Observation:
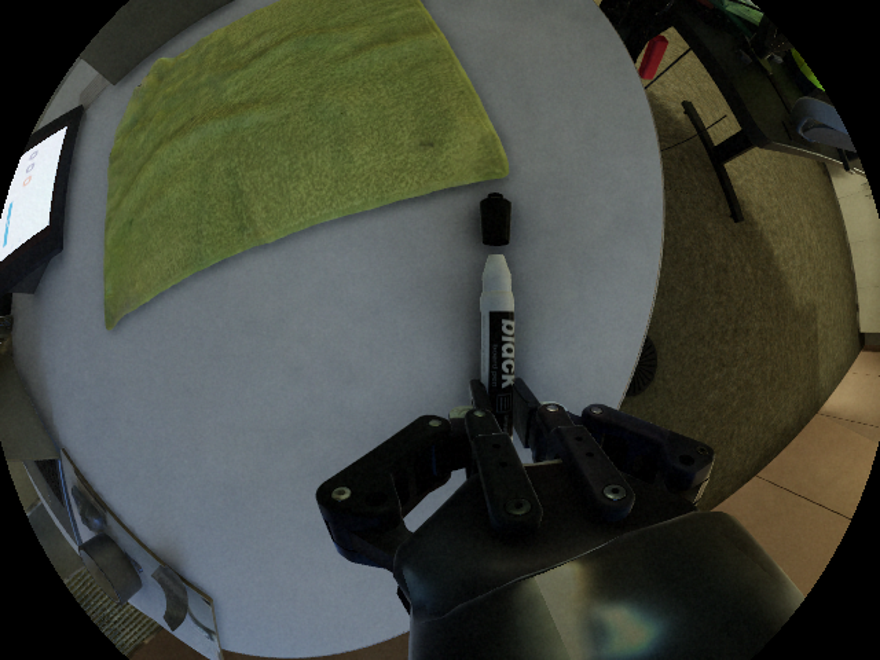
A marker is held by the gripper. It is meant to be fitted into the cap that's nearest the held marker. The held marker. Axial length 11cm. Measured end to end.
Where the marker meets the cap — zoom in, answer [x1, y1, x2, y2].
[420, 200, 560, 340]
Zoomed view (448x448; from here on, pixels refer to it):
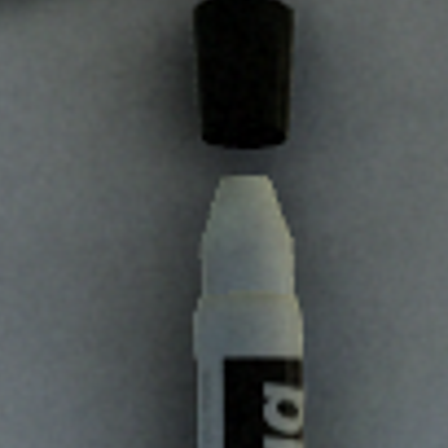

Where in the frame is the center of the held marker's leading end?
(244, 180)

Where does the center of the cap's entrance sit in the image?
(244, 136)

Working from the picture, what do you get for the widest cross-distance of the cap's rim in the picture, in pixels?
87 px

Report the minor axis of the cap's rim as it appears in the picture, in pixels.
24 px

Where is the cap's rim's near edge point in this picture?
(244, 123)

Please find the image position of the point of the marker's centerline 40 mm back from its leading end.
(249, 432)

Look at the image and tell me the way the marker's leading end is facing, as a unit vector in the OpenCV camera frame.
[-0.01, -1.00, -0.02]

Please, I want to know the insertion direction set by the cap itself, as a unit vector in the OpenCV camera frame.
[0.03, -1.00, 0.00]

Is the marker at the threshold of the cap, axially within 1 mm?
no

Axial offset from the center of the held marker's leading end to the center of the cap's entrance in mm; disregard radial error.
9.8 mm

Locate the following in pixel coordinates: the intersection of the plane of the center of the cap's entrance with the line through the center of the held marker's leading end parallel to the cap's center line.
(244, 122)
